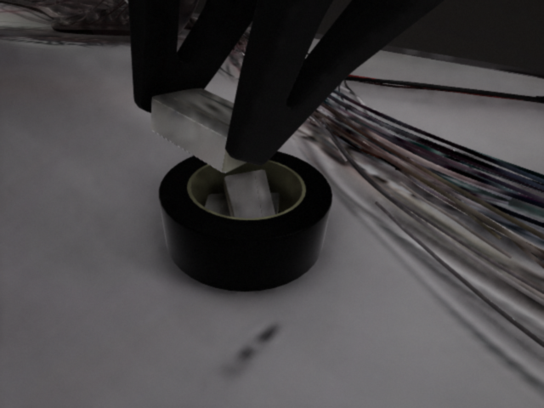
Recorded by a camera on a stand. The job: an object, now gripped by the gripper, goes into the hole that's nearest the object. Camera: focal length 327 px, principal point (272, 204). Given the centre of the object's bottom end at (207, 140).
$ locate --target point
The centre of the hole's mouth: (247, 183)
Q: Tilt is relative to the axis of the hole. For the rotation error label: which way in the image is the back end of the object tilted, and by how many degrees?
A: Right, 10°
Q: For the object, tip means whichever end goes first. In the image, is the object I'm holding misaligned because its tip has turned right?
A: No
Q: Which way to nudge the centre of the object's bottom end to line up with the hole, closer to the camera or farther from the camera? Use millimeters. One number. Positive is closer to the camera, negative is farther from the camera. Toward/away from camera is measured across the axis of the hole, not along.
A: -14
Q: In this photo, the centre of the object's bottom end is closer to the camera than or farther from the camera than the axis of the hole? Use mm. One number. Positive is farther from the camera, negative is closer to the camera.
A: -14
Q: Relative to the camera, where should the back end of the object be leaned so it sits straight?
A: Toward the camera
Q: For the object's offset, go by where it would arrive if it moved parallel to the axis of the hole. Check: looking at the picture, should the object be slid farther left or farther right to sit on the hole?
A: Farther right
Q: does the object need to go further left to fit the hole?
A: no
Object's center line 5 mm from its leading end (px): (210, 122)
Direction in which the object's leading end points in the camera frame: [-0.24, 0.82, 0.52]
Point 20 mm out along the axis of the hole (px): (248, 127)
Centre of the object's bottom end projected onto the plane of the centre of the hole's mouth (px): (211, 209)
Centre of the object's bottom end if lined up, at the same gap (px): (248, 121)
